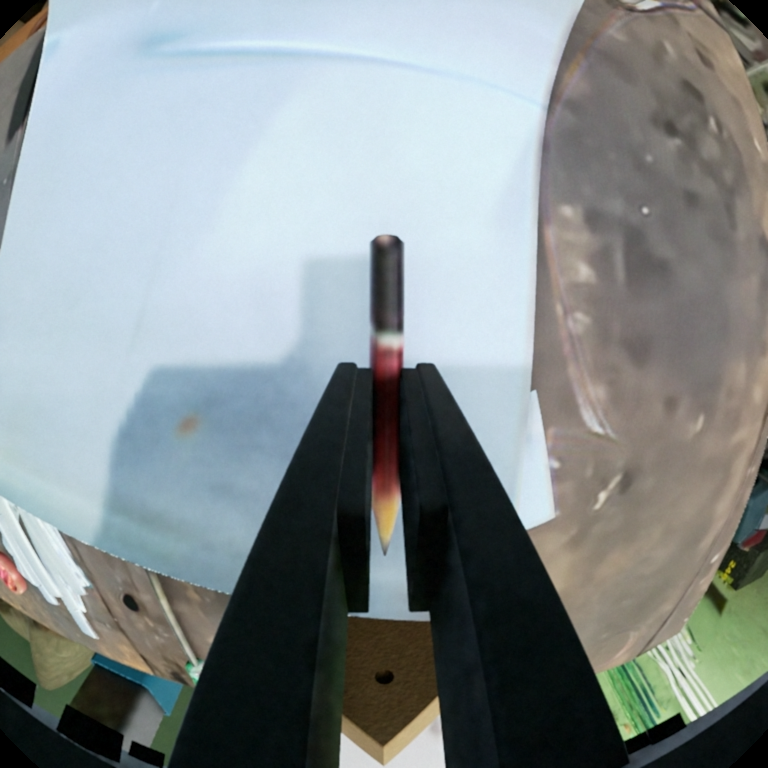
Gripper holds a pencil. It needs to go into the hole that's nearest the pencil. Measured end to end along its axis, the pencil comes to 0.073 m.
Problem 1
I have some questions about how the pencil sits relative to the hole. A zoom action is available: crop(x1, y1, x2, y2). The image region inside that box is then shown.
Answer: crop(250, 418, 600, 768)
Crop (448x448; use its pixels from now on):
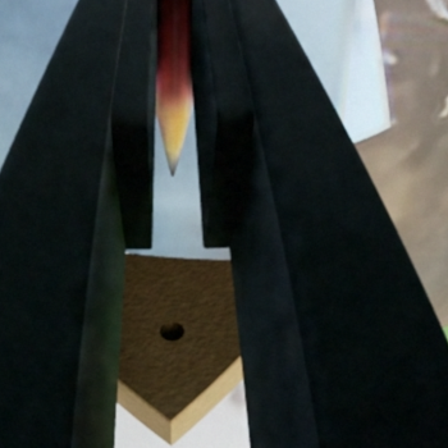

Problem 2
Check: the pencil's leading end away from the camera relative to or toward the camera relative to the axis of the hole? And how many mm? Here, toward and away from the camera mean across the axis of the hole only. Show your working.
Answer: Leading end at (172,175), hole at (172,331)
Gap along the axis ≈ 63.4 mm
Pushed straight in, it lands at (173,335)
Its miss has a component of 4.5 px toward the camera
Scale that way ≈ 2.84 px/mm
Offset = 4.5 / 2.84 = 1.6 mm
Answer: toward, 1.6 mm

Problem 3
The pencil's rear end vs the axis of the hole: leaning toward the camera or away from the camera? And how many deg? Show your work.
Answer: If it were straight, the pencil would be seen about 49° from end-on
It's seen about 55° from end-on
Its rear end leans 55 - 49 = 6° away from the camera, so its leading end points toward the camera
Answer: away, 6°

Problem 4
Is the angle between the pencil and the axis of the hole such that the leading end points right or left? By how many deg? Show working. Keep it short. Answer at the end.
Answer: Leading end at (172,175)
30 mm back along its center line: (174,26)
If it were straight, that would be at (172,32)
The difference has a component of 1.9 px right
At about 6.09 px/mm, that's 1.9 / 6.09 = 0.3 mm
Its rear end leans asin(0.3 / 30) = 1° that way, so its leading end points left
Answer: left, 1°

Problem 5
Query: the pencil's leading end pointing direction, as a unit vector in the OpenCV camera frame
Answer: [-0.01, 0.99, 0.13]

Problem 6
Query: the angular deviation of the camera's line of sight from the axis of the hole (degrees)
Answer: 30°

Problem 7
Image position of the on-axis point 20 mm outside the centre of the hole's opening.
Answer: (171,294)

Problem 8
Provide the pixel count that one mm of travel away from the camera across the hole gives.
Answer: 2.8
